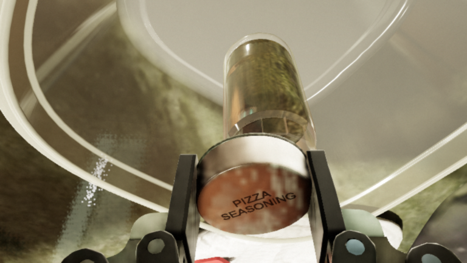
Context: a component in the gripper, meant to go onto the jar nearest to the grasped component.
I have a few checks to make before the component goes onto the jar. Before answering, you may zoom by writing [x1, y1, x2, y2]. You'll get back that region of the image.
[140, 43, 360, 263]
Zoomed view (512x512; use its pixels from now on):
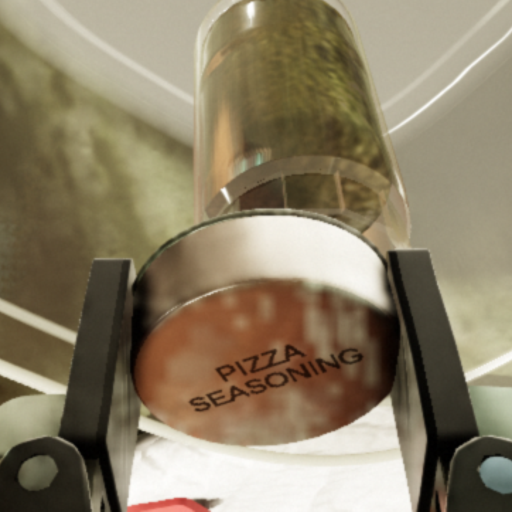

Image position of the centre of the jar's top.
[310, 287]

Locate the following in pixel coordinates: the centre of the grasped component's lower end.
[261, 303]

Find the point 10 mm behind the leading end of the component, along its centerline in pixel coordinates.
[266, 350]

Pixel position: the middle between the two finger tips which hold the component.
[264, 285]

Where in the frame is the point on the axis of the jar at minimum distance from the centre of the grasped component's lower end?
[314, 315]

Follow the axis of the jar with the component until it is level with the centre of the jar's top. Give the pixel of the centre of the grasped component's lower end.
[258, 274]

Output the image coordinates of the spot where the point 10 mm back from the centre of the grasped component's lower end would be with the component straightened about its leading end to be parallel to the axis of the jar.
[264, 349]

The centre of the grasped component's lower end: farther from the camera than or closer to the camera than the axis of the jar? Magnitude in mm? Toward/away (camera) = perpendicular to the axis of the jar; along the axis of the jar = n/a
closer, 5 mm

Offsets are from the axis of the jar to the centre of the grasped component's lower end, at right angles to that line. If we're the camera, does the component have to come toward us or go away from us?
away from us

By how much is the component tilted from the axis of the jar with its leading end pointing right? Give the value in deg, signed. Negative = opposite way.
-1

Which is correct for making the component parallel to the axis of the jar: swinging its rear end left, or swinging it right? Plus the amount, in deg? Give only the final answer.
left, 1°
